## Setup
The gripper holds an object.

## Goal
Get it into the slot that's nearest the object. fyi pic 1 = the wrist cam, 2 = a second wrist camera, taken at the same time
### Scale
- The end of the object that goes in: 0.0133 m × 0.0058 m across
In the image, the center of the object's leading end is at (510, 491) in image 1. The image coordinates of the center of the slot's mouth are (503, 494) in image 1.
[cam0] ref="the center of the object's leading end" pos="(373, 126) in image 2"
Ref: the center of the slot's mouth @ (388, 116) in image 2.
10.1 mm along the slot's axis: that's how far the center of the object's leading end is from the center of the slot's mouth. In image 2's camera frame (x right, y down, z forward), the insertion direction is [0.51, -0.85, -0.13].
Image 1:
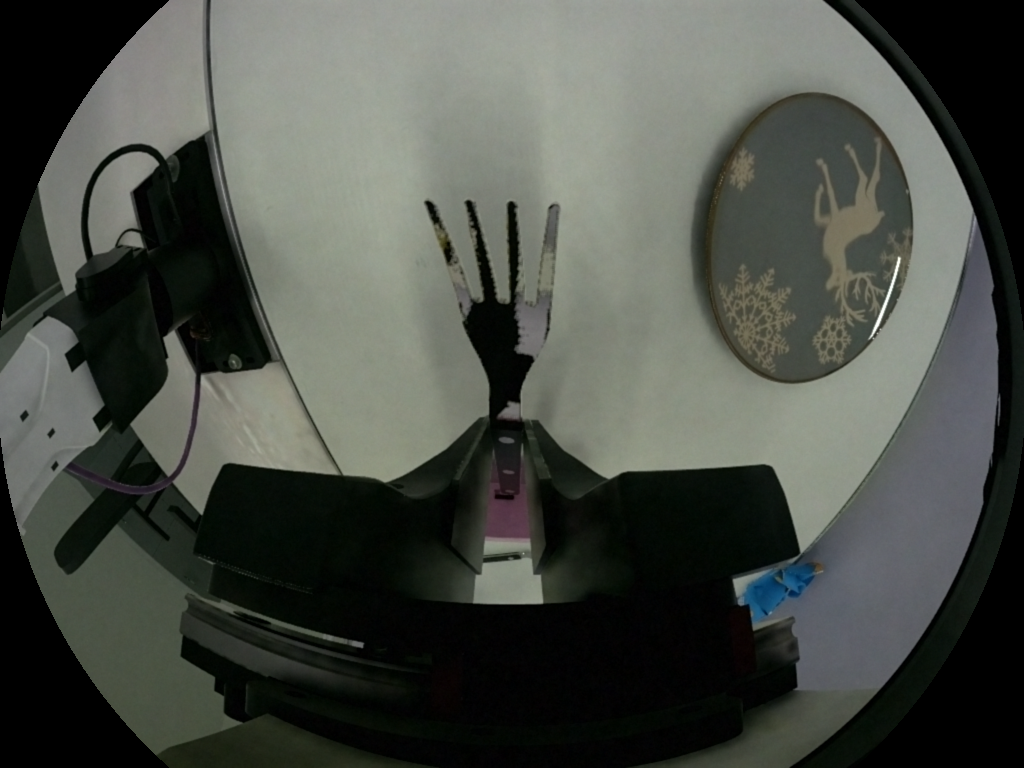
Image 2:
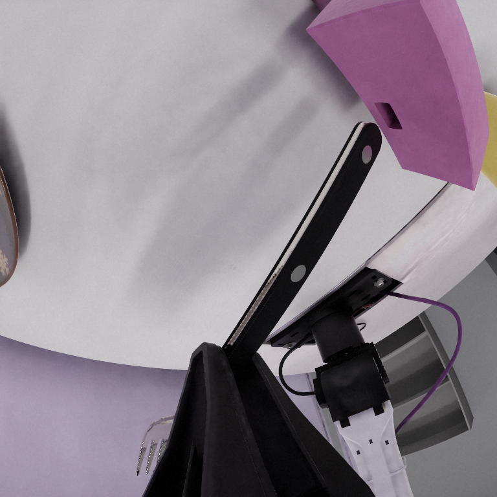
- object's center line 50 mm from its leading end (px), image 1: (509, 471)
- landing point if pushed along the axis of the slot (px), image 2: (383, 107)
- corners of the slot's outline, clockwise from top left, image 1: (493, 489), (514, 490), (514, 499), (493, 499)

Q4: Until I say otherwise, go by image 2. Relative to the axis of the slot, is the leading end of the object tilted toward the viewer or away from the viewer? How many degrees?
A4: 0°
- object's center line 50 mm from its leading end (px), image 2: (306, 246)
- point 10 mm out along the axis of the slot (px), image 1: (503, 491)

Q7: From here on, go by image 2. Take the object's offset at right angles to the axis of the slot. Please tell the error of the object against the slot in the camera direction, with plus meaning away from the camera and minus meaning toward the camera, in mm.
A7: -3.4 mm
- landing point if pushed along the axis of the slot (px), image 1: (510, 494)
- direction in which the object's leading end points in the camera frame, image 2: [0.51, -0.85, -0.14]
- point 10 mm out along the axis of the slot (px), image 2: (379, 134)

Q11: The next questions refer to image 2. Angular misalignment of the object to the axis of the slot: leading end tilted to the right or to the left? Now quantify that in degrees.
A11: 0°

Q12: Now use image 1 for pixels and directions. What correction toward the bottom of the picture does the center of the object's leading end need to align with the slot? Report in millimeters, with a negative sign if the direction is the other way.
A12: 0.1

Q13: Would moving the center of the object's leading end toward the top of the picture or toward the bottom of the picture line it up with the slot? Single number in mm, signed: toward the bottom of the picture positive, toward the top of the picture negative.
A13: 0.1

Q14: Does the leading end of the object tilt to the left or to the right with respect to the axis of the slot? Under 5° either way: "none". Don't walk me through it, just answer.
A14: none
